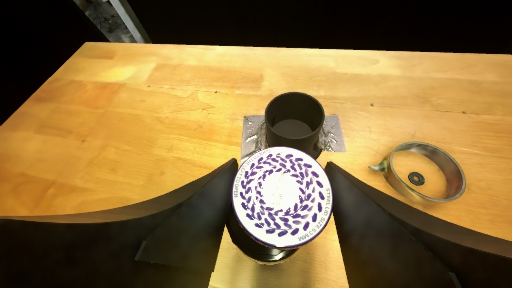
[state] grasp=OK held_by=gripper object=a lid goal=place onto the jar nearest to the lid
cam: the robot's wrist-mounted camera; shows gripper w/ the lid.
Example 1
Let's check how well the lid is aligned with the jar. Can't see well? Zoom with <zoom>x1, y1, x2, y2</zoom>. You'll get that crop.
<zoom>160, 78, 370, 288</zoom>
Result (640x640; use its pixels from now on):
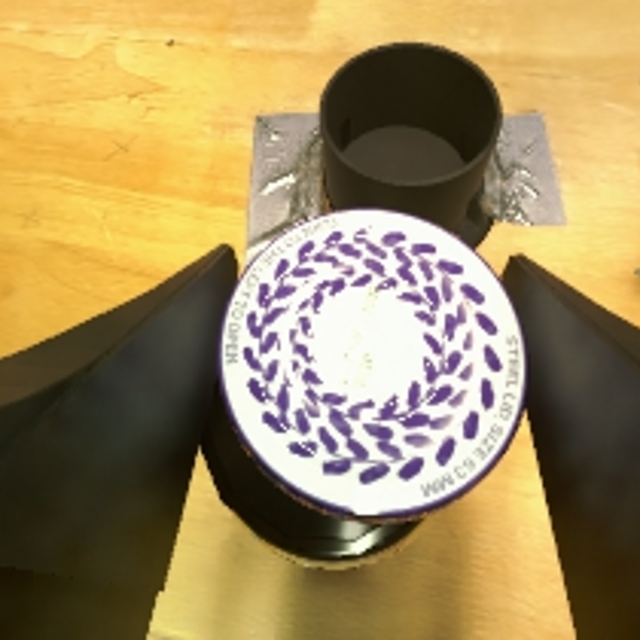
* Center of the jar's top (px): (322, 399)
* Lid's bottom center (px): (366, 351)
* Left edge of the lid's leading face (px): (221, 354)

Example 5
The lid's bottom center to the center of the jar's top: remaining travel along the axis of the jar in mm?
Hard to tell from nearly end-on: roughly 0 to 11 mm. A side view would settle it.
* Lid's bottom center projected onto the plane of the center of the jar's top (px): (366, 357)

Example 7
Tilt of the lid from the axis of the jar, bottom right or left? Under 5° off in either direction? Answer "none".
none

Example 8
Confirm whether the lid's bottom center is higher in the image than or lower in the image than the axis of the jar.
Higher

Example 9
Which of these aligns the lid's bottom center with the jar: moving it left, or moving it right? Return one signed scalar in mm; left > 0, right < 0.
+10.6

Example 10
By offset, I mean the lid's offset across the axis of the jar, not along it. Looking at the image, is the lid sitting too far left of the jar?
No

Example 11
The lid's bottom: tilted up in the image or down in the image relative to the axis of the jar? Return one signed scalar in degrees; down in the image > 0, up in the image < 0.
+2
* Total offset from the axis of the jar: 14.0 mm
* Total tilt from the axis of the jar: 2°
